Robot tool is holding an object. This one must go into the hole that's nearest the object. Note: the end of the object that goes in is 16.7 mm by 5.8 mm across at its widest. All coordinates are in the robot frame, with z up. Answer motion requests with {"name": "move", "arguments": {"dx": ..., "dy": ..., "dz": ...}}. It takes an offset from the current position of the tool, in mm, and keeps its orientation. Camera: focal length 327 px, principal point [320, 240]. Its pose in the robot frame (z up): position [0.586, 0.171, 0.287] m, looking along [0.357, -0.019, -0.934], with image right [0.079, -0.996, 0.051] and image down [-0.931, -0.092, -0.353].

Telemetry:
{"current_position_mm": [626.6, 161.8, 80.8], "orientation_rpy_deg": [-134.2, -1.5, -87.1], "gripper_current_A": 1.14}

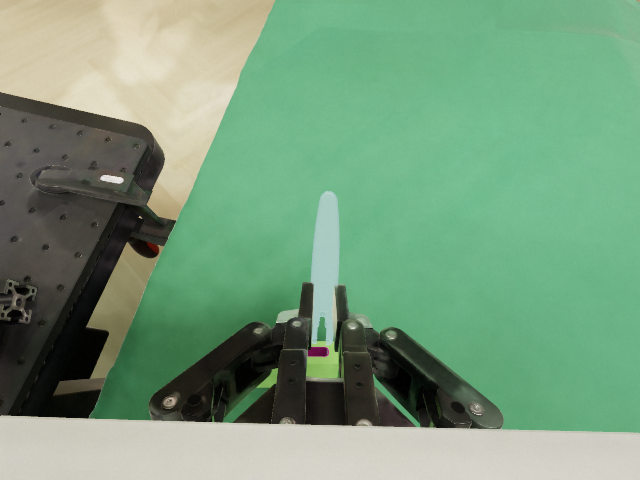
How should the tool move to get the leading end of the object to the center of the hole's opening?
{"name": "move", "arguments": {"dx": -6.9, "dy": 3.4, "dz": -9.1}}
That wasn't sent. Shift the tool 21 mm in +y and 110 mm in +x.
{"name": "move", "arguments": {"dx": 110.0, "dy": 21.0, "dz": 0.0}}
